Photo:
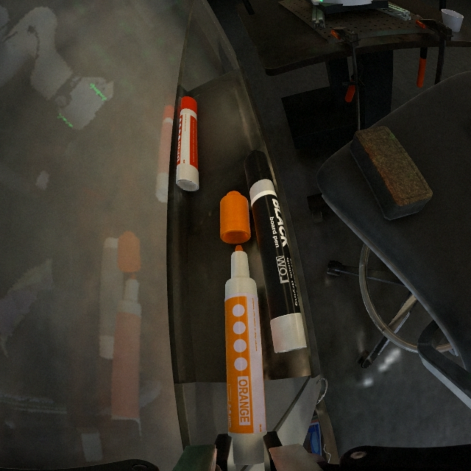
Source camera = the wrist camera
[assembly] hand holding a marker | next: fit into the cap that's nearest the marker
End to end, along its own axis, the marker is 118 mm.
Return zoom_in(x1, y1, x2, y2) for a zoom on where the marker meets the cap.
zoom_in(180, 220, 280, 320)
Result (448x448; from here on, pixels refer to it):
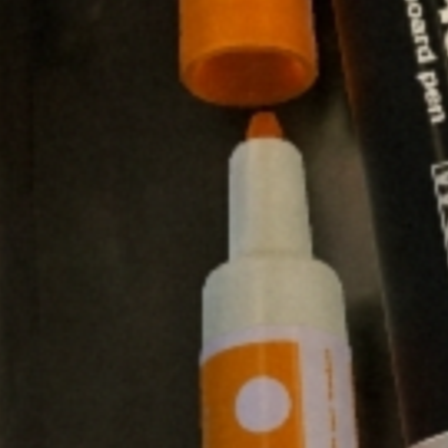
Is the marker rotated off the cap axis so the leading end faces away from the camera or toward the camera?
Away
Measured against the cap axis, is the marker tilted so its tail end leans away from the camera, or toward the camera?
Toward
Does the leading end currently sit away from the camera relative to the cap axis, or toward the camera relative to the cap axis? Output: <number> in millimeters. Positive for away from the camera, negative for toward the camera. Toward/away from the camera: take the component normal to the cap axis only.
4.9
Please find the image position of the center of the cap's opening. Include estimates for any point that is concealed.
(248, 77)
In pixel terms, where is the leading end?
(263, 115)
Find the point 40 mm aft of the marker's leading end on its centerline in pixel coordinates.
(272, 398)
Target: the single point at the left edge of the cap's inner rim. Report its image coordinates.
(194, 78)
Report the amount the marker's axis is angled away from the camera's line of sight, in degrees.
54°
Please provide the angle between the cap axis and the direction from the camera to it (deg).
62°
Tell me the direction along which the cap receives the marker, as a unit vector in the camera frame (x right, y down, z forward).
[-0.02, -0.88, 0.47]
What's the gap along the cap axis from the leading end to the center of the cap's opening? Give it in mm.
3.2 mm
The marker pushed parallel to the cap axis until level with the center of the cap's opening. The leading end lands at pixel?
(262, 93)
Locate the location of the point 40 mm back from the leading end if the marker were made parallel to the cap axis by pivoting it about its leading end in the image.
(273, 414)
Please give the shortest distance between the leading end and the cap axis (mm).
5.3 mm
